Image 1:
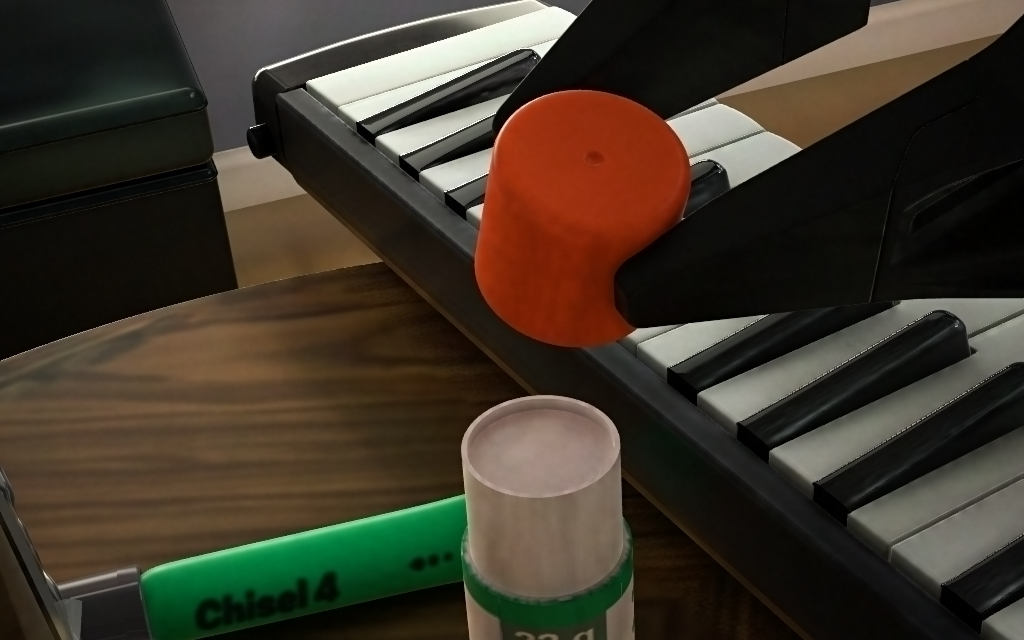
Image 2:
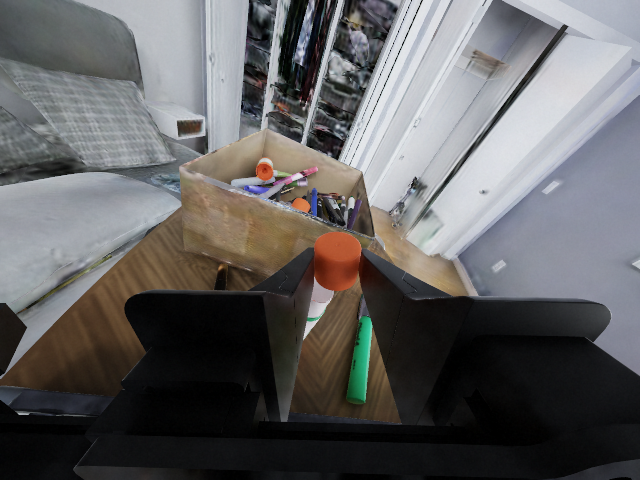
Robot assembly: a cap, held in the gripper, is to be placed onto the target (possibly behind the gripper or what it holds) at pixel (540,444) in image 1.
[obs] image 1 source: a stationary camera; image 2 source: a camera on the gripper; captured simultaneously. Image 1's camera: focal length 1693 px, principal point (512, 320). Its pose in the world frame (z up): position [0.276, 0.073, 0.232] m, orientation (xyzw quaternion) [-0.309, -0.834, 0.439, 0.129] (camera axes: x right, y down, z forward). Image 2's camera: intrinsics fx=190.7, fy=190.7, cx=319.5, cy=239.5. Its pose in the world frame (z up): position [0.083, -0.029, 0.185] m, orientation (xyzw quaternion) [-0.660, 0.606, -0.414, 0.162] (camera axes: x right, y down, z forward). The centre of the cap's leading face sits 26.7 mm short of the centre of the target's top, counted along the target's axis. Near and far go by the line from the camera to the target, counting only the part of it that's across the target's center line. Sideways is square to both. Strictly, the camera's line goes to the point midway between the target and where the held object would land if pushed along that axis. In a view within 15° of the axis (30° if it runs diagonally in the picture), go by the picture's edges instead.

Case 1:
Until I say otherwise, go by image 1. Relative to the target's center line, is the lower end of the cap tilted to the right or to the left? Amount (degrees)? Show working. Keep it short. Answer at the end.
Lower end at (568, 271)
20 mm back along its center line: (590, 174)
If it were straight, that would be at (562, 143)
The difference has a component of 24.9 px to the right
At about 7.8 px/mm, that's 24.9 / 7.8 = 3.2 mm
Its upper end leans asin(3.2 / 20) = 9° that way, so its lower end points to the left
Answer: Left, 9°
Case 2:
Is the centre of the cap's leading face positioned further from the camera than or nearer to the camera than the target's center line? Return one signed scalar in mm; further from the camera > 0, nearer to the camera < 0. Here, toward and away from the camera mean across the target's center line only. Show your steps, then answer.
Image 1: lower end at (568, 271), target at (540, 444)
Image 2: lower end at (335, 273), target at (319, 288)
Let g be the gap along the axis, d the offset away from image 1's camera, and s the offset to the right in image 1
s ≈ 5.2 mm
In image 1 it looks 23.3 mm out along the axis: 0.77 g + 0.64 d - 0.01 s = 23.3
In image 2 it looks 3.7 mm across the axis (right is positive): 0.99 d - 0.14 s = 3.7
Solving: g = 26.6 mm, d = 4.5 mm
Answer: 4.5
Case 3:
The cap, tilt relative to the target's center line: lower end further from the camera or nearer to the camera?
Further
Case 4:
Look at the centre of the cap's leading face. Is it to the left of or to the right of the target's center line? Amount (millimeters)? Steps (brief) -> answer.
Lower end at (568, 271), target at (540, 444)
Gap along the axis ≈ 26.7 mm
Pushed straight on, it lands at (575, 422)
Its miss has a component of 35.8 px to the right
Scale that way ≈ 6.92 px/mm
Offset = 35.8 / 6.92 = 5.2 mm
Answer: Right, 5.2 mm
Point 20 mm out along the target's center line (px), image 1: (533, 332)
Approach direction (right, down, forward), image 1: [0.06, 0.81, 0.58]
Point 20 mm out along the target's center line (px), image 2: (329, 271)
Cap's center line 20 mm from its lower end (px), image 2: (337, 249)
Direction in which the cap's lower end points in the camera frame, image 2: [0.00, 0.79, 0.62]
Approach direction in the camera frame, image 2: [-0.35, 0.72, 0.60]
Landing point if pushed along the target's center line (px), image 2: (320, 297)
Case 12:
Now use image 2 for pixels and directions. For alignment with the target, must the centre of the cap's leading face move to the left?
Yes
